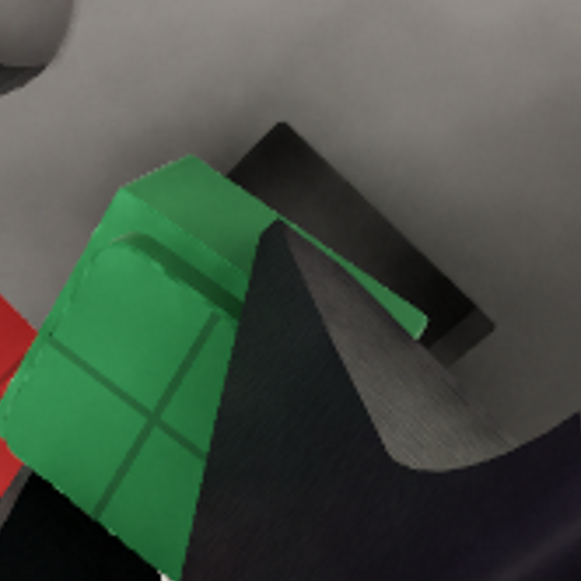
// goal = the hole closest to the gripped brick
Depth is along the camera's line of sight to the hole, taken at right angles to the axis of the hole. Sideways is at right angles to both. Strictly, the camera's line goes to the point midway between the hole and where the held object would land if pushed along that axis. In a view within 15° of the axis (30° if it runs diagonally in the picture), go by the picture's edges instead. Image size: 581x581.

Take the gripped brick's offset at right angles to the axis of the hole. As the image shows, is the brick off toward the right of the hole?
No
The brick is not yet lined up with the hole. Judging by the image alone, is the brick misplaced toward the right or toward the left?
Toward the left
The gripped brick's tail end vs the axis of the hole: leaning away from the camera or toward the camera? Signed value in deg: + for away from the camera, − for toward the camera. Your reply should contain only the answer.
-8.5
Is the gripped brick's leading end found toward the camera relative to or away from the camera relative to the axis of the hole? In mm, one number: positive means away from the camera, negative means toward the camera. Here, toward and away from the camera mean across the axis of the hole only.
0
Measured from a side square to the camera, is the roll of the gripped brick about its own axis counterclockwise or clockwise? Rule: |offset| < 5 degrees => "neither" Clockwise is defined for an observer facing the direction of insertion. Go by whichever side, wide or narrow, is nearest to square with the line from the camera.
counterclockwise
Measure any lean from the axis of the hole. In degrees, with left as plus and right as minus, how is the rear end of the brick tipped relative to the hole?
+5.6°
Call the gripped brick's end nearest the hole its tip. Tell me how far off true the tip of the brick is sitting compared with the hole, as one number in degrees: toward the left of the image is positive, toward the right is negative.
-5.6°
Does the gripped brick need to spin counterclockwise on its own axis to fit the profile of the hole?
no
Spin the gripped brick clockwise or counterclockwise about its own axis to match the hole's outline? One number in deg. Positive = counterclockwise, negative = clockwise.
-13.7
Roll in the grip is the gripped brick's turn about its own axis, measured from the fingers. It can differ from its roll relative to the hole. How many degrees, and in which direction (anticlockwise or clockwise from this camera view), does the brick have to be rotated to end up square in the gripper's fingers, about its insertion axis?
15.7°, clockwise
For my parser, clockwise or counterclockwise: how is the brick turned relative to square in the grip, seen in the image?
counterclockwise
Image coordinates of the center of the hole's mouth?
[295, 306]
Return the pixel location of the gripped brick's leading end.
[236, 345]
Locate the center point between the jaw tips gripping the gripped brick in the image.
[197, 342]
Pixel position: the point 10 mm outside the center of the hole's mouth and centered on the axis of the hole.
[269, 345]
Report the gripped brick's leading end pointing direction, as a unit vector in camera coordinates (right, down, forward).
[0.41, -0.09, 0.91]
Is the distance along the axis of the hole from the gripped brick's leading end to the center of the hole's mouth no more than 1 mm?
no
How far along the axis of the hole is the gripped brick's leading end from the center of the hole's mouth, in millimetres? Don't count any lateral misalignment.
14 mm
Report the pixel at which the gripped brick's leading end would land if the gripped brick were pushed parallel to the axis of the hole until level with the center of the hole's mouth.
[274, 291]
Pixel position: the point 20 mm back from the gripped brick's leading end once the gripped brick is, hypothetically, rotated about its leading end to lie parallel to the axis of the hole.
[171, 438]
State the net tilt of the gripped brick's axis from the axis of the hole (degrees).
10.1 degrees
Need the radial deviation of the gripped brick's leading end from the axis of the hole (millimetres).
3 mm
